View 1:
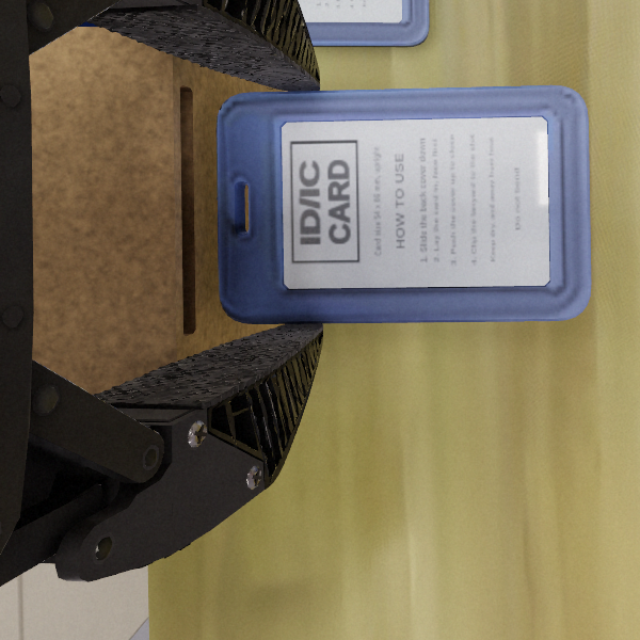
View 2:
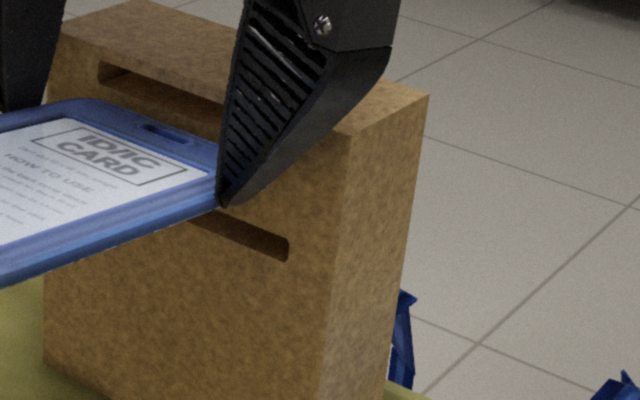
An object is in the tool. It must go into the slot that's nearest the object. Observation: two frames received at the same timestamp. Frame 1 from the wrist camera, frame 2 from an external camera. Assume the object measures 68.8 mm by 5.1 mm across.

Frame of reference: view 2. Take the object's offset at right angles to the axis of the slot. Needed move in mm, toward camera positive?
4.0 mm
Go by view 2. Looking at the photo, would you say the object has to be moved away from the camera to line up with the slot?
No
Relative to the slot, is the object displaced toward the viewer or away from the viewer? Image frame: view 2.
Away from the viewer
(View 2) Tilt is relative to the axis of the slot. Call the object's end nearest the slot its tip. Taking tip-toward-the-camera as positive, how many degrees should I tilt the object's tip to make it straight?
4 degrees
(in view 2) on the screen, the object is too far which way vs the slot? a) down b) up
a
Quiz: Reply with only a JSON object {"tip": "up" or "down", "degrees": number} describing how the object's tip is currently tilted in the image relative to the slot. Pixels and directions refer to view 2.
{"tip": "down", "degrees": 5}
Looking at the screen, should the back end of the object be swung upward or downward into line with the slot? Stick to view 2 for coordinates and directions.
downward
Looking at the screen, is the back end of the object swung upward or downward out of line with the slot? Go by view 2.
upward
